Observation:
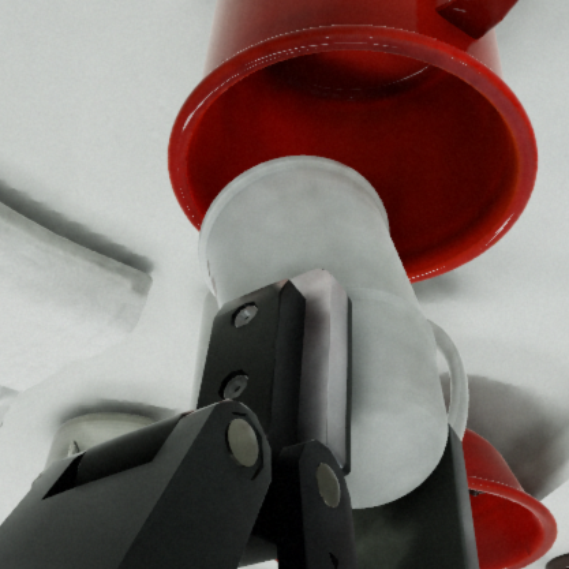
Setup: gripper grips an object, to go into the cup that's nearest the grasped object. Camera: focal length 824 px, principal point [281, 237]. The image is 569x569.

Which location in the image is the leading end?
[293, 242]

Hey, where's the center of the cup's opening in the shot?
[348, 186]

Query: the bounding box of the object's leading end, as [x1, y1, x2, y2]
[197, 154, 386, 320]

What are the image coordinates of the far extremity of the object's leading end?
[299, 319]

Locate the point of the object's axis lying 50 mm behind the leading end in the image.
[343, 377]

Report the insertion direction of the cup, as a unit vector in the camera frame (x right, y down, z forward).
[0.06, -0.76, 0.64]

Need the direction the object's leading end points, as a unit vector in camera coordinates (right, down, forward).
[-0.17, -0.50, 0.85]

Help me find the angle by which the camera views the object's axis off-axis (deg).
32°

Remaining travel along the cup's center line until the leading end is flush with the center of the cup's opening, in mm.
18.6 mm

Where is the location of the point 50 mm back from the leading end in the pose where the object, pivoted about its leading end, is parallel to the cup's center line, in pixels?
[282, 435]

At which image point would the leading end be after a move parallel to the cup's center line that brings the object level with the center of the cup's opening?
[297, 185]

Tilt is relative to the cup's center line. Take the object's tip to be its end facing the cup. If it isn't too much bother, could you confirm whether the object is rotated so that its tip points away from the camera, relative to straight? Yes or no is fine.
Yes

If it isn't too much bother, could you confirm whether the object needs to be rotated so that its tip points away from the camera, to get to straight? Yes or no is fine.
No

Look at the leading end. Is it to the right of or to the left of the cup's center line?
Left

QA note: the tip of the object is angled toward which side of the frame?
Left
